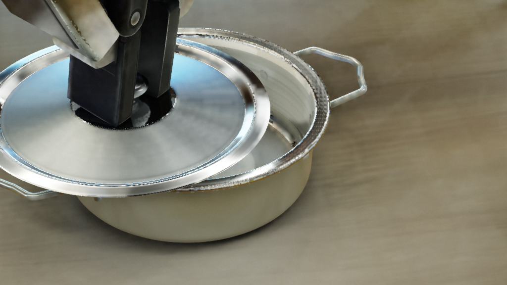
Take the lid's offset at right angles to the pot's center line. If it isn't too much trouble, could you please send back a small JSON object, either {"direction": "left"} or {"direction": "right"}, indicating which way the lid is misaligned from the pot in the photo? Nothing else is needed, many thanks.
{"direction": "left"}
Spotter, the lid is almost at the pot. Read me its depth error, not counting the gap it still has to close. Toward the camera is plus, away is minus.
+12.2 mm
